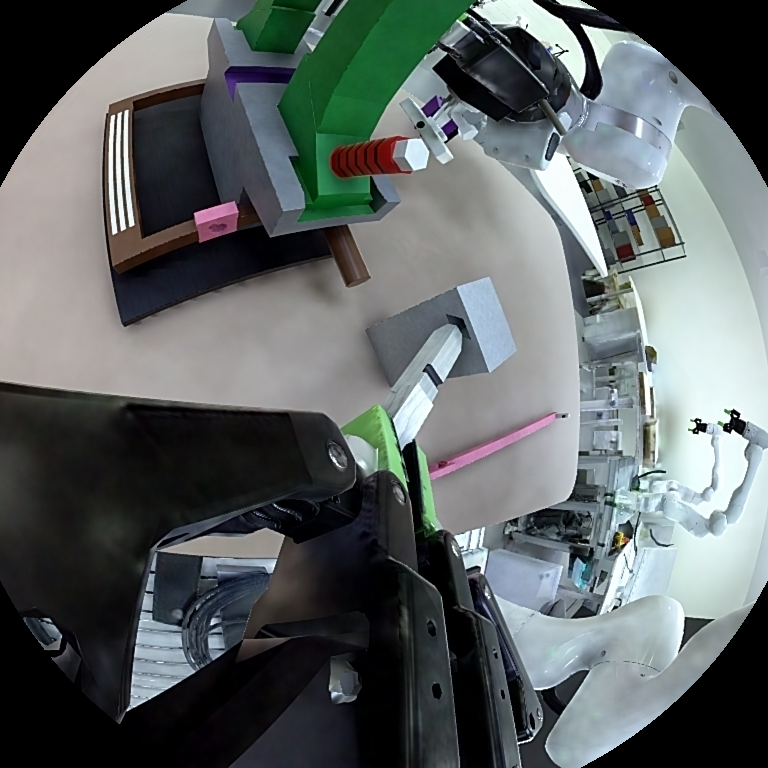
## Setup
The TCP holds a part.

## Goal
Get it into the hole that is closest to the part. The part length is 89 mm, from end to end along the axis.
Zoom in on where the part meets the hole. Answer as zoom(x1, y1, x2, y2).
zoom(330, 260, 490, 420)
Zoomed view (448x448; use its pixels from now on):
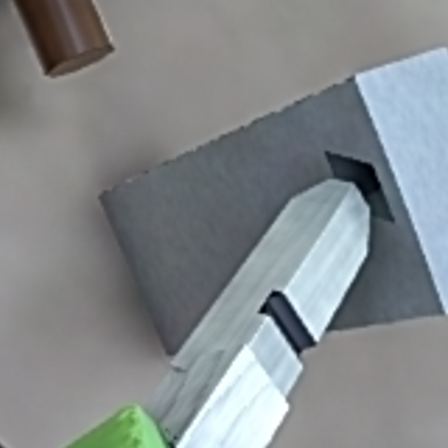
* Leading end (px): (350, 193)

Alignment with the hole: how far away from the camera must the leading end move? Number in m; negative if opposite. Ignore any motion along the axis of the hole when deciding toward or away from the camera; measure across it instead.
0.000
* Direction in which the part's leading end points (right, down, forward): [0.49, -0.63, 0.61]

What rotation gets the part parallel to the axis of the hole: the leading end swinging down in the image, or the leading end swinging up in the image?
Down

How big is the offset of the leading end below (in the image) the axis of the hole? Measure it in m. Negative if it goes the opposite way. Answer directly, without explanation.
0.001

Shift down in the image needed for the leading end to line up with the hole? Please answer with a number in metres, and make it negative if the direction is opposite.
-0.001
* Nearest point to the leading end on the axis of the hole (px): (349, 191)
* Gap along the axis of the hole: 0.003 m

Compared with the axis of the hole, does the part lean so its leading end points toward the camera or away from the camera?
Away
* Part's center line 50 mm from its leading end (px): (242, 359)
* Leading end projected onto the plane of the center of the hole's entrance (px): (360, 188)
